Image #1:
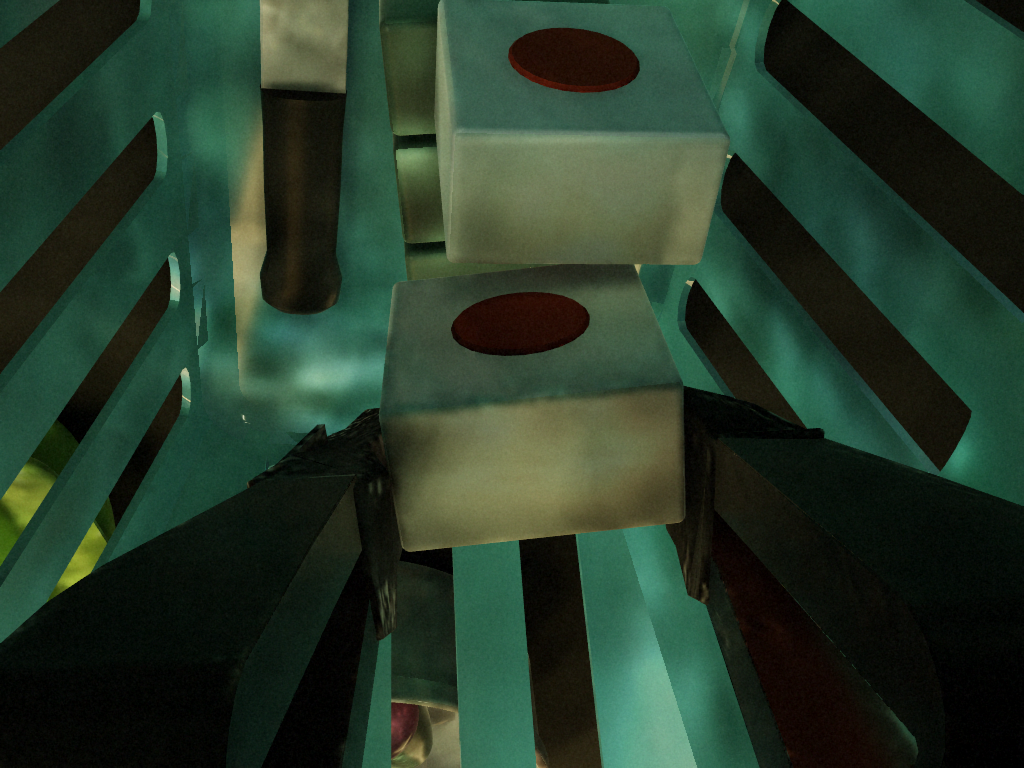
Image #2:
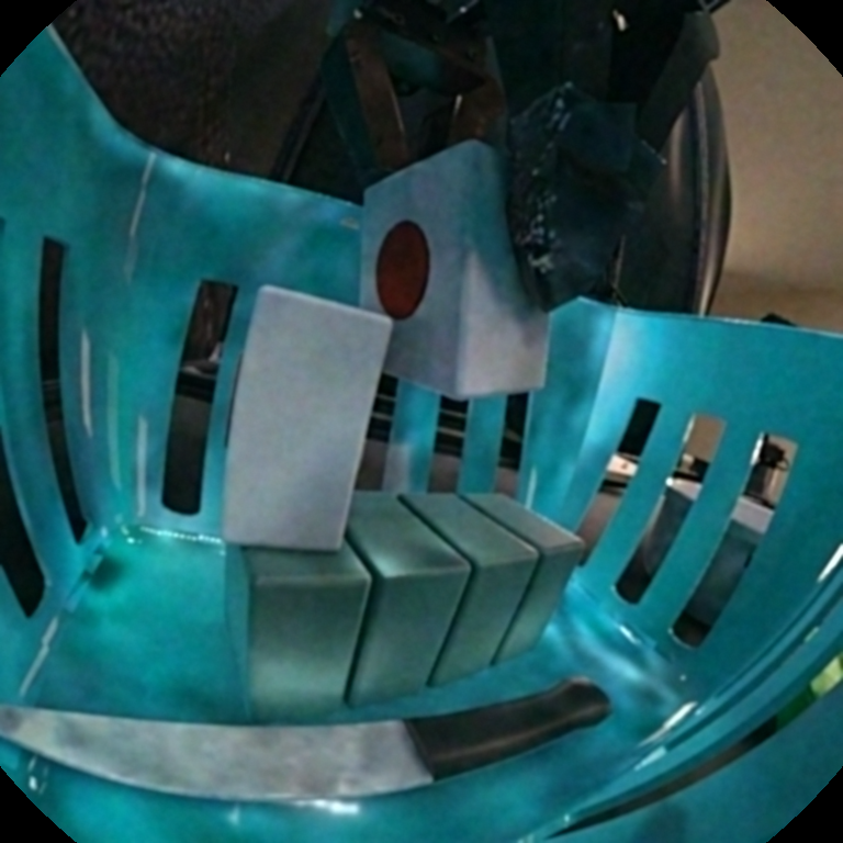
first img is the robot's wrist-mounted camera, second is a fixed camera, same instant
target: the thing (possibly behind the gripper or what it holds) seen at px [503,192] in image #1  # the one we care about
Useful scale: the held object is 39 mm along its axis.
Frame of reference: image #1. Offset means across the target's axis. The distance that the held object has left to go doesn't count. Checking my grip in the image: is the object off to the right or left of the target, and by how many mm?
Left, 1.1 mm

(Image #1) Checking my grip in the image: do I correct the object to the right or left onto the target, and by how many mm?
Right, 1.1 mm

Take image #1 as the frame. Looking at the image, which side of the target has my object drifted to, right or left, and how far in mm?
Left, 1.1 mm

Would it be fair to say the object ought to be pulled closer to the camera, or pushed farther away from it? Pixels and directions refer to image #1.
pulled

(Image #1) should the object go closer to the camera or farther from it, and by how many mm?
closer to the camera, 3.1 mm

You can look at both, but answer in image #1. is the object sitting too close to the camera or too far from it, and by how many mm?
too far from the camera, 3.1 mm

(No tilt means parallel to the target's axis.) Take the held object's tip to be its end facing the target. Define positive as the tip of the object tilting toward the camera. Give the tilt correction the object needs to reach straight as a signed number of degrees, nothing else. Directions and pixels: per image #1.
15

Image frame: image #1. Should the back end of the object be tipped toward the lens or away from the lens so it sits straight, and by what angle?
Away from the lens, 15°

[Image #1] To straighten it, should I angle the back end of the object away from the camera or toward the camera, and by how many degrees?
Away from the camera, 15 degrees

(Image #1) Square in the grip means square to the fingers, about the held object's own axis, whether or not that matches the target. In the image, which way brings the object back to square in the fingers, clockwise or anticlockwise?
clockwise

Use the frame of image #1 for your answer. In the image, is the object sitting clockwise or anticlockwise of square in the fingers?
anticlockwise

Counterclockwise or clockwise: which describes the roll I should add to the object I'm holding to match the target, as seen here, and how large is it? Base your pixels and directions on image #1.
Clockwise, 3°.

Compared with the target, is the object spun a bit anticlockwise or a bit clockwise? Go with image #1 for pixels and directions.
anticlockwise

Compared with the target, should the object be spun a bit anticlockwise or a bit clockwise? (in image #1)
clockwise
